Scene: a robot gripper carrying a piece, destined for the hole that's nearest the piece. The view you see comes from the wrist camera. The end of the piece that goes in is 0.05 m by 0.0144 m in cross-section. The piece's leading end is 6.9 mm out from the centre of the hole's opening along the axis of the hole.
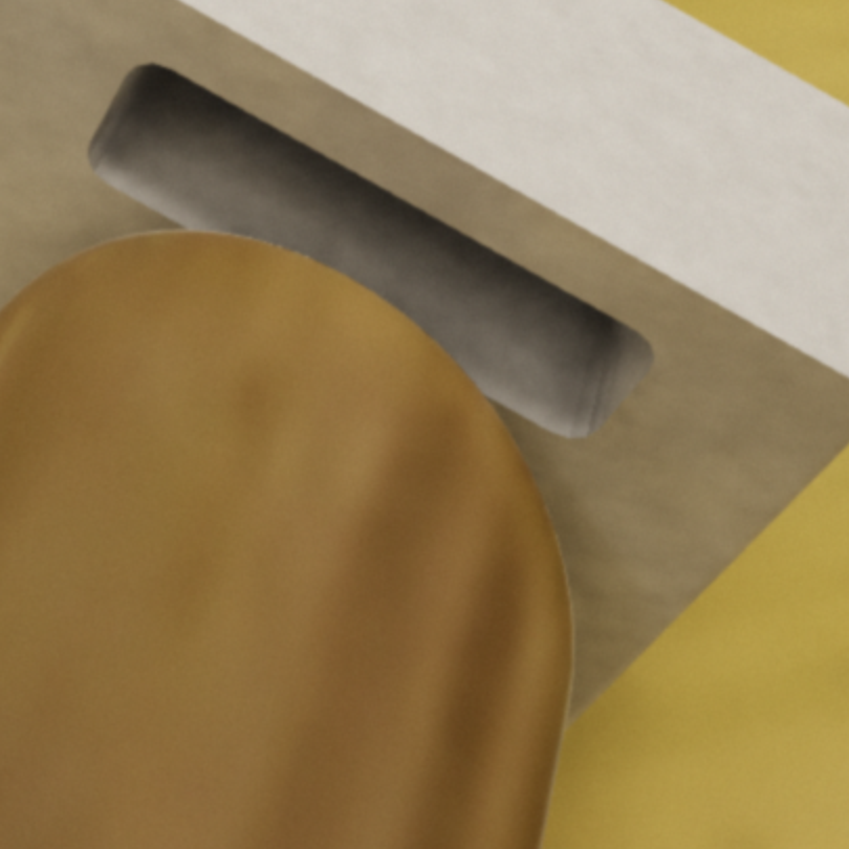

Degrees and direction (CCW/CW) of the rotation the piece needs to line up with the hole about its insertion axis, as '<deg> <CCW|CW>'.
6 CCW
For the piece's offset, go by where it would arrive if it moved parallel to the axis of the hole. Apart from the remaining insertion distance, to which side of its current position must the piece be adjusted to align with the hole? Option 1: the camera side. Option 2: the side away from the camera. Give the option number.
1
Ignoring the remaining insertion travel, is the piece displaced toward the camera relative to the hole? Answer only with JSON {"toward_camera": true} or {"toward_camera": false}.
{"toward_camera": false}
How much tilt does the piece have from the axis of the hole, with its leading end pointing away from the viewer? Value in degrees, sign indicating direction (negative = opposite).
2
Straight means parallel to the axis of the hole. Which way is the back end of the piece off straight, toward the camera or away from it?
Toward the camera, by 2°.
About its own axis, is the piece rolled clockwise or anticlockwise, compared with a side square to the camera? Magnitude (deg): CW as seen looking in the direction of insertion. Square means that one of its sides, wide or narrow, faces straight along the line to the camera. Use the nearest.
15° clockwise
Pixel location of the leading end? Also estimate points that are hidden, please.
(338, 327)
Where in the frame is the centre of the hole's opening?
(367, 256)
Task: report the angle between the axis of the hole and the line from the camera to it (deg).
44
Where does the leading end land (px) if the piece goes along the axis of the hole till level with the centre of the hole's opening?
(361, 271)
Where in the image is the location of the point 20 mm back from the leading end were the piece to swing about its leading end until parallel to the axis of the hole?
(261, 516)
